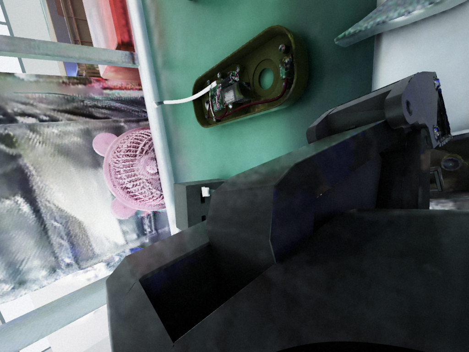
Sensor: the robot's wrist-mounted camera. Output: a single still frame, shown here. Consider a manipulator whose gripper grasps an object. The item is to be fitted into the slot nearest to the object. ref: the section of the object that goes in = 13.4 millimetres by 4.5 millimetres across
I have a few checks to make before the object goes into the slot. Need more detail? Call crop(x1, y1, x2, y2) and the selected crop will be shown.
crop(140, 140, 240, 240)
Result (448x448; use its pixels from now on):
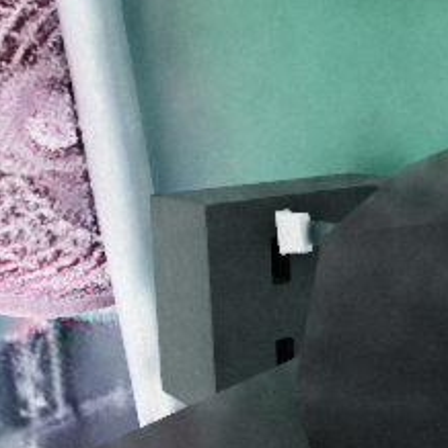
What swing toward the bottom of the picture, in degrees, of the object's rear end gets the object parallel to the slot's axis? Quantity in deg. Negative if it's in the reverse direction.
9.6
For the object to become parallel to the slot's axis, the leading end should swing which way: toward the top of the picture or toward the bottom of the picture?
Up
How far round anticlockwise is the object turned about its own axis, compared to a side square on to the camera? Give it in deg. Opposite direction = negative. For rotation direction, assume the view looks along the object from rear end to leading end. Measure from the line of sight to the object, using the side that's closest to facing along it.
2.2
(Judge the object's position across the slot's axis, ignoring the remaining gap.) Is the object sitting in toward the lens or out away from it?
in
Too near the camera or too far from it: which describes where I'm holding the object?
Too near the camera.
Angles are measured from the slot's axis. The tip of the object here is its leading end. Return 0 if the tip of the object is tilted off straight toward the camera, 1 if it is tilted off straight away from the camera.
1
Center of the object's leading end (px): (281, 232)
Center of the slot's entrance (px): (280, 259)
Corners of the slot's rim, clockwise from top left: (270, 236), (288, 234), (291, 282), (272, 285)
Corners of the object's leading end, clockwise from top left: (272, 212), (284, 210), (291, 252), (279, 254)
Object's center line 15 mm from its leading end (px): (307, 229)
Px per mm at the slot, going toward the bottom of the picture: 3.2
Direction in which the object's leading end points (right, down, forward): [-0.62, 0.13, 0.78]
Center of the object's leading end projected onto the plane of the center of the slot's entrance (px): (269, 229)
